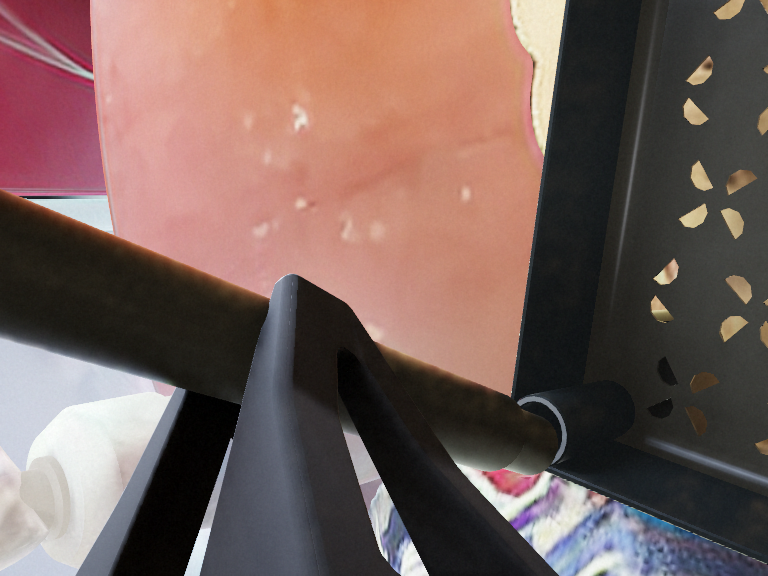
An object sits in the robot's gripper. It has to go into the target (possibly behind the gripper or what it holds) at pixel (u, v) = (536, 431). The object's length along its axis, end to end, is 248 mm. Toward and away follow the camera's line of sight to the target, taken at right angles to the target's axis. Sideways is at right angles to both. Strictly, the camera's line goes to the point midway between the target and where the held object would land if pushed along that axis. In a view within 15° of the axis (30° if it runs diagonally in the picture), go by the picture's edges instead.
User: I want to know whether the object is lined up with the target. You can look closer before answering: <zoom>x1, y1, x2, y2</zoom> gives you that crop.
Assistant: <zoom>390, 246, 720, 576</zoom>
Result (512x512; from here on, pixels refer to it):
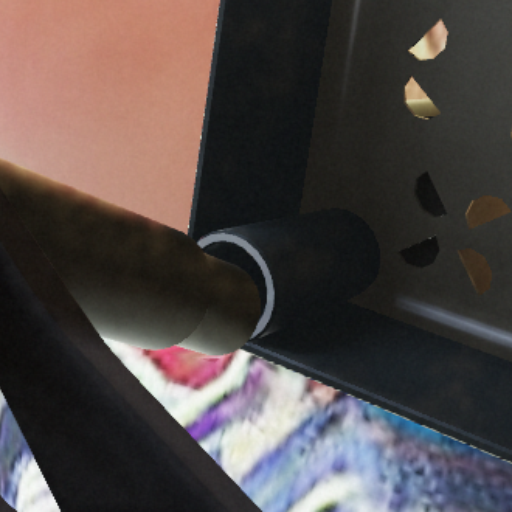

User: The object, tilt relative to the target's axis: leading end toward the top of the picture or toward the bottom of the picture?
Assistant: down

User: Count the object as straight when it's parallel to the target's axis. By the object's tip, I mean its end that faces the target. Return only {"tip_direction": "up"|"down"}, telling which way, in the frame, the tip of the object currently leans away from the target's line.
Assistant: {"tip_direction": "down"}

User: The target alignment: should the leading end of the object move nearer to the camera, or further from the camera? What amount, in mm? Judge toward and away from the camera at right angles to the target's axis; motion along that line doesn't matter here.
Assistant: 8 mm further

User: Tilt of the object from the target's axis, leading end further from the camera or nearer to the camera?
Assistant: further

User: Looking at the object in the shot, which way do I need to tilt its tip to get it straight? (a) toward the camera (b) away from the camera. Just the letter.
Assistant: a

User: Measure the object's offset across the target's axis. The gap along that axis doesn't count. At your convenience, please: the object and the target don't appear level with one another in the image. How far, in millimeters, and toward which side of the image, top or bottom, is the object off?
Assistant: Toward the bottom, 3 mm

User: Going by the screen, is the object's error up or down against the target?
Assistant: The error is down on the screen.

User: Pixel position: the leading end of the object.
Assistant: (220, 309)

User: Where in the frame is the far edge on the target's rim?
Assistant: (193, 298)

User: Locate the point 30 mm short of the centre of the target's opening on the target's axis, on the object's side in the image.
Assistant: (105, 325)

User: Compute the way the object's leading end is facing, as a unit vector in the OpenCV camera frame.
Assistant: [0.61, 0.30, 0.73]

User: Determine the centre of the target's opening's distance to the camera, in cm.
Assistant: 22.1 cm

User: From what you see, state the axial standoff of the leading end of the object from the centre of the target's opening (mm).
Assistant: 13

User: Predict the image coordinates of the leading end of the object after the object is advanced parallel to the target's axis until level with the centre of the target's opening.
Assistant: (271, 292)
